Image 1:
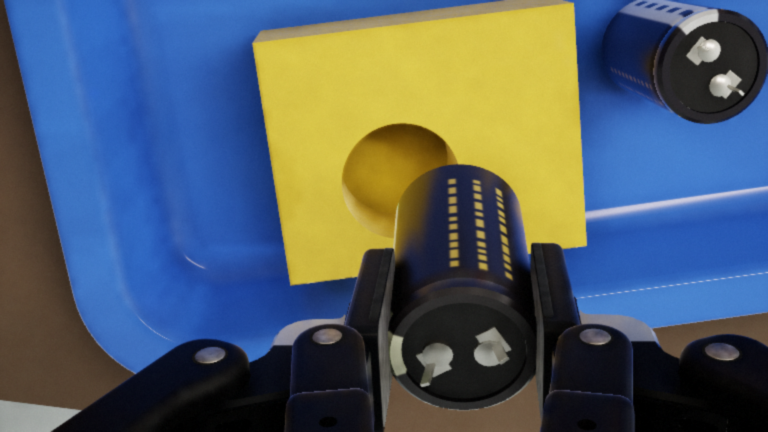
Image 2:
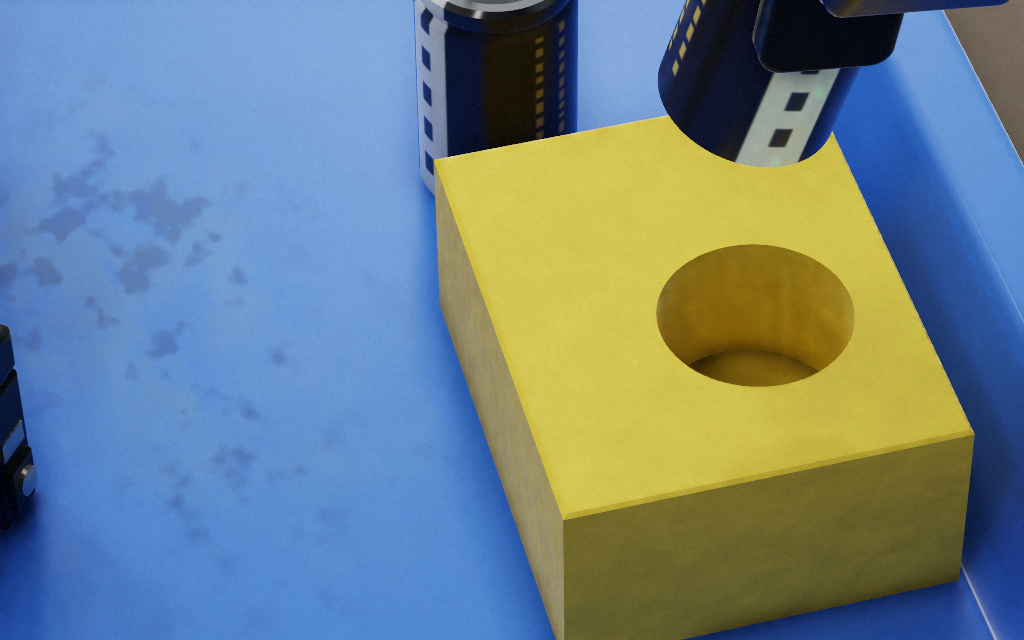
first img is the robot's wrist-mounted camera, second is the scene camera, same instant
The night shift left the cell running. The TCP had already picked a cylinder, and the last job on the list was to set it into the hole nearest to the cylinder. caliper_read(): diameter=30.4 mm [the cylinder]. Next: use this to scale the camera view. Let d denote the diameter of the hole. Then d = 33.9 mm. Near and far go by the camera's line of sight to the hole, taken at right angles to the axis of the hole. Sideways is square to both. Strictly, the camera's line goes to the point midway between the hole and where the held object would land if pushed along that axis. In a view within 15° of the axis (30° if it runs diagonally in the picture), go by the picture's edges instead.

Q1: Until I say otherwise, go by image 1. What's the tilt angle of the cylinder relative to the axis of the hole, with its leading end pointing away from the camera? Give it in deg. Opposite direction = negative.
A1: -10

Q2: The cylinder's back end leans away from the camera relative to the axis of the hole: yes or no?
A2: Yes

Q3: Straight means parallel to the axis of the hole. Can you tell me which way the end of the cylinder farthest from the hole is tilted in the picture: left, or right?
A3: Left

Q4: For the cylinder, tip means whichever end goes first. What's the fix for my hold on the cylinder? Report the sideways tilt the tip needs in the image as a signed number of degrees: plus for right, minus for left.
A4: -12°
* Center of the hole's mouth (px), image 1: (401,182)
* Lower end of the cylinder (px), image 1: (458,218)
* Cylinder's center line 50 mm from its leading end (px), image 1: (463,348)
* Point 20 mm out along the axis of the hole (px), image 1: (407,200)
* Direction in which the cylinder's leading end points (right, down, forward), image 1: [0.05, -0.50, 0.86]
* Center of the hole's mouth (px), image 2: (755,314)
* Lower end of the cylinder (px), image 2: (744,100)
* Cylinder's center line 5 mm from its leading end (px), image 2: (753,80)
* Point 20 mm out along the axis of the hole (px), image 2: (759,231)
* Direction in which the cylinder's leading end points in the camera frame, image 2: [-0.24, 0.61, 0.76]
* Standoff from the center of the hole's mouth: 40.4 mm
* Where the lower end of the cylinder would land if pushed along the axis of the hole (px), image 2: (738,272)
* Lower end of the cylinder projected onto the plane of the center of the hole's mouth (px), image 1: (437,177)
